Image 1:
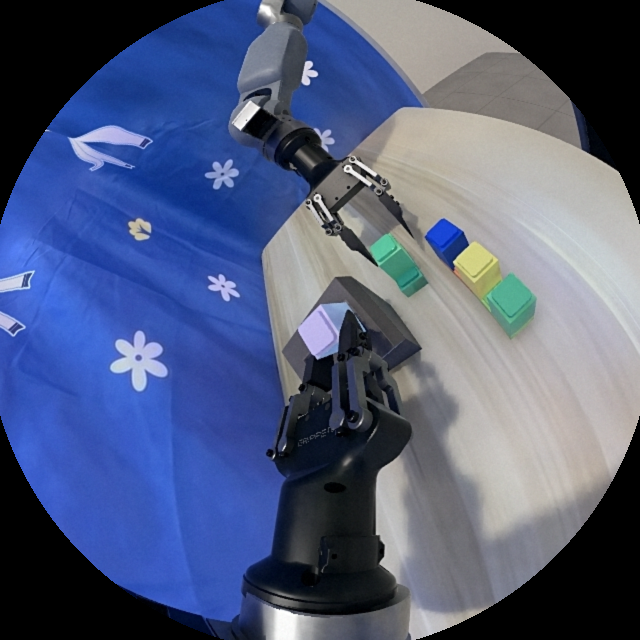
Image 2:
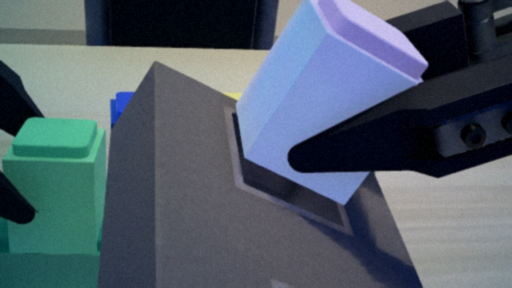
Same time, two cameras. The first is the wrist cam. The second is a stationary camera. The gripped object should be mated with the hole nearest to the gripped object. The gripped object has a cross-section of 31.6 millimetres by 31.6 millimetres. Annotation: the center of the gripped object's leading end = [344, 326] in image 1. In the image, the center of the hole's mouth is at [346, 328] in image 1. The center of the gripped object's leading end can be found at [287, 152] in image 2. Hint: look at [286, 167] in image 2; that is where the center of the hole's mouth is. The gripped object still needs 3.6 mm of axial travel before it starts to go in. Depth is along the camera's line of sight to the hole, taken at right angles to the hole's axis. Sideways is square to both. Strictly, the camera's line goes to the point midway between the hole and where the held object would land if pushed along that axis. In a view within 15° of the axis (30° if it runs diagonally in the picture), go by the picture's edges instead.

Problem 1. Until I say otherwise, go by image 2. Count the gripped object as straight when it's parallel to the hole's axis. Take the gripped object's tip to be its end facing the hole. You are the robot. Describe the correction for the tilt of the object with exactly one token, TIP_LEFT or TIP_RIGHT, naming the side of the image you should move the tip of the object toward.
TIP_LEFT
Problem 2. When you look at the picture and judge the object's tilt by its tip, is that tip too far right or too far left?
The tip is too far right.
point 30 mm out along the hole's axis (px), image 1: [326, 335]
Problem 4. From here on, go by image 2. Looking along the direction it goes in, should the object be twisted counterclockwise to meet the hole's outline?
Yes.
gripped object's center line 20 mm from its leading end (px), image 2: [326, 96]
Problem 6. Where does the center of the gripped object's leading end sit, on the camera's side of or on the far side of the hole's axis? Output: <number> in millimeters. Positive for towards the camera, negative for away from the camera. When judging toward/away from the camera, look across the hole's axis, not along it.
-0.6
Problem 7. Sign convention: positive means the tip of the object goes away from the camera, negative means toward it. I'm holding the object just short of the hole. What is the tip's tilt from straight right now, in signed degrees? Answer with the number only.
-4
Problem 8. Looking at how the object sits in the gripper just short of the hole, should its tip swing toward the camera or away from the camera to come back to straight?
Its tip should swing 4° away from the camera.
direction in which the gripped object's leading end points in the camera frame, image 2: [-0.52, 0.77, 0.37]
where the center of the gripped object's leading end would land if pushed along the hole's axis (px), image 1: [346, 325]
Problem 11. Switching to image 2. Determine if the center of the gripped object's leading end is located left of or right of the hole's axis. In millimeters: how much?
2.4 mm left
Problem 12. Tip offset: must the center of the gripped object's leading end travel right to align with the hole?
yes
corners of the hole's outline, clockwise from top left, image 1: [345, 303], [369, 331], [347, 352], [326, 326]
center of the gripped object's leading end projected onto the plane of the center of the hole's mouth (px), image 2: [280, 161]
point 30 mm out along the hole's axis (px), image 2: [350, 88]
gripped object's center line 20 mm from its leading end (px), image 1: [331, 329]
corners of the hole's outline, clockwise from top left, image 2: [231, 112], [320, 154], [344, 227], [243, 183]
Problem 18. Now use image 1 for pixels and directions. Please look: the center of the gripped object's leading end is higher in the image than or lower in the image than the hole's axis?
higher
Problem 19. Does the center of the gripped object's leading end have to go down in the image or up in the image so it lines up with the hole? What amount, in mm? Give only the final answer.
2.3 mm down
